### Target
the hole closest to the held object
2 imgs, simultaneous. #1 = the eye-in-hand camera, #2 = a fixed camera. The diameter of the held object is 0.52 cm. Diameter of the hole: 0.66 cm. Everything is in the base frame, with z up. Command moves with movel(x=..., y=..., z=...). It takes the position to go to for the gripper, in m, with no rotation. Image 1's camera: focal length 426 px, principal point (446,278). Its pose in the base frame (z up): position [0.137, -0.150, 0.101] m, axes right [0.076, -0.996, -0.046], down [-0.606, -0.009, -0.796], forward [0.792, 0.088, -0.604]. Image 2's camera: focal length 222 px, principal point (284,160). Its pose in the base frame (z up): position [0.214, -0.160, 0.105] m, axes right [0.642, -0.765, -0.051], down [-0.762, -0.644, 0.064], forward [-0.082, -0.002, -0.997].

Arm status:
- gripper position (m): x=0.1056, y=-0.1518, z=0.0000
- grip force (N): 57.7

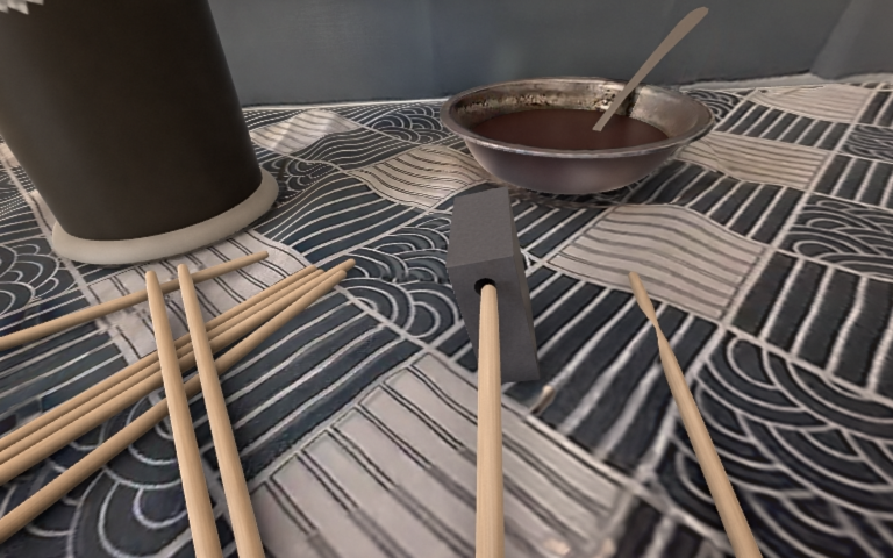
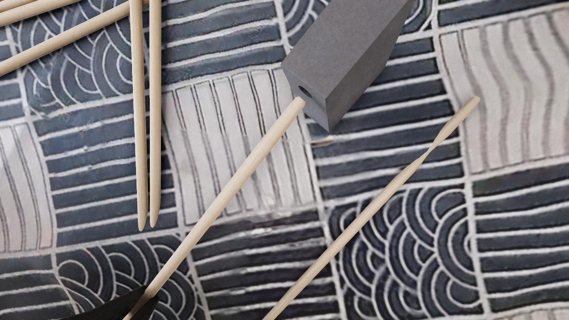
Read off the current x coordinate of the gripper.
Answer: 0.1056
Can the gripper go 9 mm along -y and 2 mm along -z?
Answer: movel(x=0.1056, y=-0.1608, z=-0.0020)
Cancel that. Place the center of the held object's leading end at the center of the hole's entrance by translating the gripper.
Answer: movel(x=0.1085, y=-0.1509, z=-0.0021)
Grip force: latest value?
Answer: 57.7 N
